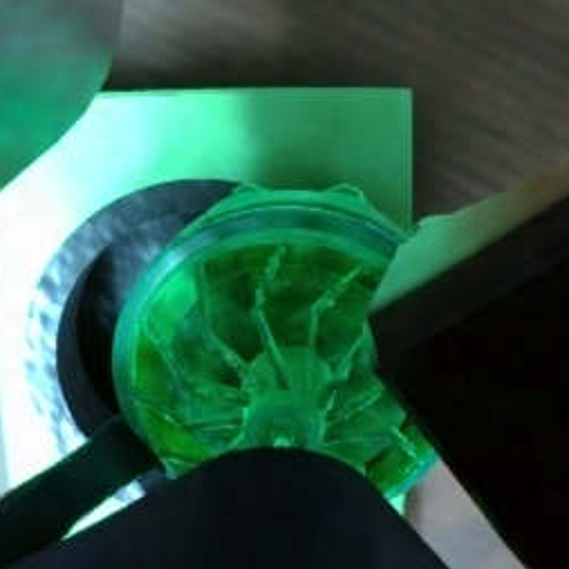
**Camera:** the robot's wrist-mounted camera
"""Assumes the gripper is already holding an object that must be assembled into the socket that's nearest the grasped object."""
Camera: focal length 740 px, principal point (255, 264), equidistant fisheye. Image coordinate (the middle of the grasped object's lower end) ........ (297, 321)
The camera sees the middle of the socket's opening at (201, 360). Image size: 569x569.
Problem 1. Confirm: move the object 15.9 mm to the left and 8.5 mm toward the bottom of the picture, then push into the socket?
No. Swing the object's back end 10 degrees to the right and 12 degrees toward the top of the picture, pivoting on its leading end. Then make that move, and push it straight in.
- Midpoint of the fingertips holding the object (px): (301, 345)
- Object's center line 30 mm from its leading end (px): (284, 419)
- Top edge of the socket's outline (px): (200, 212)
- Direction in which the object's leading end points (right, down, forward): [0.11, -0.35, 0.93]
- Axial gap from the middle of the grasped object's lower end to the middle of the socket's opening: 7.3 mm
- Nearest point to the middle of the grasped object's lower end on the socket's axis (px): (201, 372)
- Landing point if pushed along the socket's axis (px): (292, 312)
